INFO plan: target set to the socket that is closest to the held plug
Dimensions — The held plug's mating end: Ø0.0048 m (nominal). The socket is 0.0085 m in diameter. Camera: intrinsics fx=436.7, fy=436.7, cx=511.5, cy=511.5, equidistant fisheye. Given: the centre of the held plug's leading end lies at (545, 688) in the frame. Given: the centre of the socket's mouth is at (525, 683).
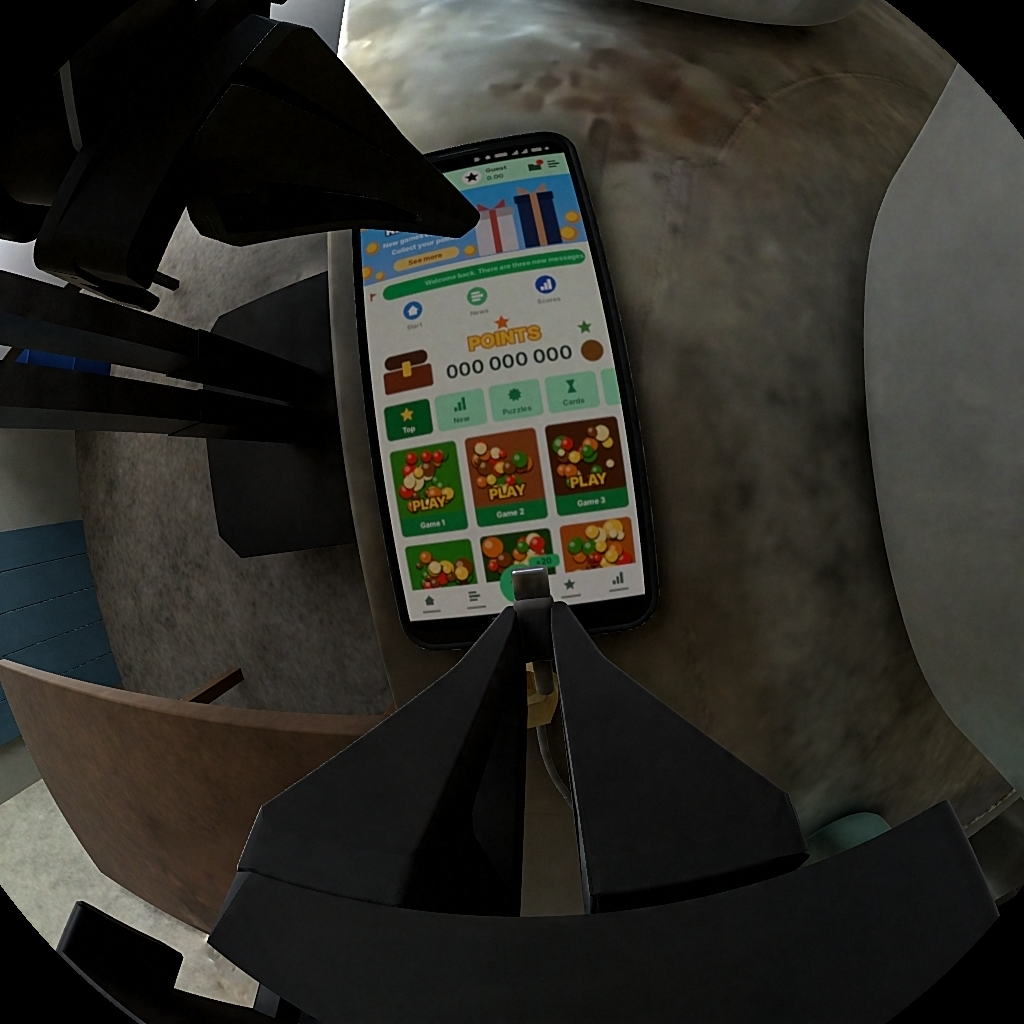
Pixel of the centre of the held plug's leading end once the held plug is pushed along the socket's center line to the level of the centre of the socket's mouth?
(546, 693)
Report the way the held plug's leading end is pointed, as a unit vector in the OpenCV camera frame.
[0.14, 0.92, 0.37]
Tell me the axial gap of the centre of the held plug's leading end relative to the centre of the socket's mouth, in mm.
2 mm
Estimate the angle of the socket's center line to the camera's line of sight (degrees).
32 deg
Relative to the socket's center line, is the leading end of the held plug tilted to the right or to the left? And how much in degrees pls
left, 5 deg
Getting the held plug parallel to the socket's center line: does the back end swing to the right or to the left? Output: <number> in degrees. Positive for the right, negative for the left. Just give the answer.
-5
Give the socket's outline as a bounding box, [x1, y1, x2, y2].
[509, 671, 540, 697]
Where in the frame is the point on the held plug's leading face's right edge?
(554, 686)
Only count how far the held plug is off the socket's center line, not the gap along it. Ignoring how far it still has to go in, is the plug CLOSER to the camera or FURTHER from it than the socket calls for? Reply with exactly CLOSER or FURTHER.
CLOSER
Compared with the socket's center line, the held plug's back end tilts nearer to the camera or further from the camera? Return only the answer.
further
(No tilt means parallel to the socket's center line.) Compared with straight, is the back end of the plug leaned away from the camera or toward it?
Away from the camera
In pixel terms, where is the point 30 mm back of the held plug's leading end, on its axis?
(532, 594)
